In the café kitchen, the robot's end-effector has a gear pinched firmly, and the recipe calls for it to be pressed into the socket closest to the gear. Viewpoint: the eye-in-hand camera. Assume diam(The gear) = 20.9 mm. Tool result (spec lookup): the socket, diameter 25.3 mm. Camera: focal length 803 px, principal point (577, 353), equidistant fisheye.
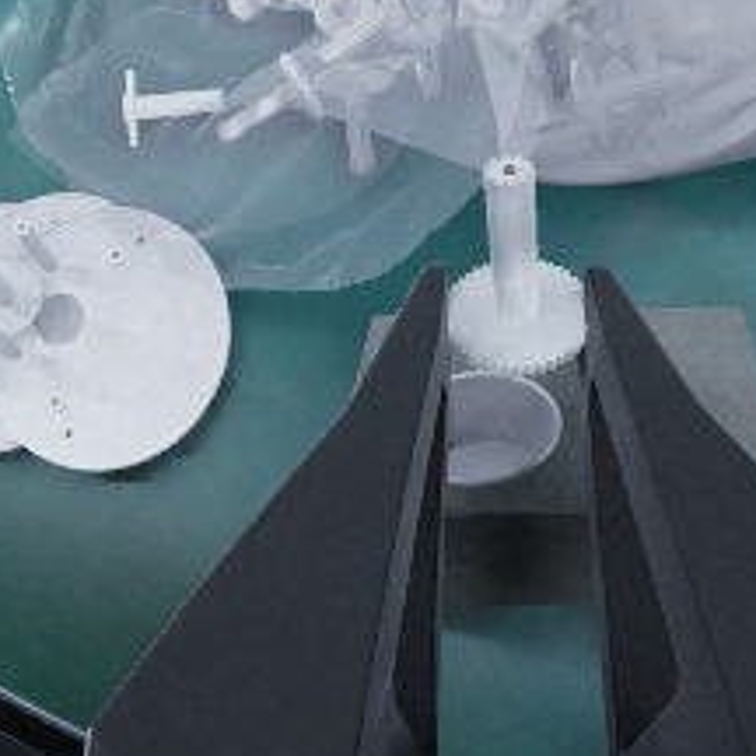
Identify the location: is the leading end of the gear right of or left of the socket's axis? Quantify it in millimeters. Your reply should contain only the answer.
Right, 7.0 mm
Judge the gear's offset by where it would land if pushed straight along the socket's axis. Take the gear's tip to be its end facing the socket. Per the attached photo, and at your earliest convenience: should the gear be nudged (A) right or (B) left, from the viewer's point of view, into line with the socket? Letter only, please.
B
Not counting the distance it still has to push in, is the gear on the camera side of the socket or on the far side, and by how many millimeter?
On the camera side, 6.0 mm.
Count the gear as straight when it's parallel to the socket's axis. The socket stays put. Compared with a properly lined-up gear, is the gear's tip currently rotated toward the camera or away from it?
The tip is rotated 13.1° away from the camera.
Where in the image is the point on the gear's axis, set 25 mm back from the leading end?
(509, 185)
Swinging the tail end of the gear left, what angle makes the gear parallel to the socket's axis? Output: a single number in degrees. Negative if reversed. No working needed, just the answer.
-1.1
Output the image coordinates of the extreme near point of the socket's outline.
(481, 479)
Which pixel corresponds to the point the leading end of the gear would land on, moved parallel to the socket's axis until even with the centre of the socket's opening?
(523, 445)
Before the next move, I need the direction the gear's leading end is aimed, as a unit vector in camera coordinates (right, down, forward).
[-0.02, 0.63, 0.78]
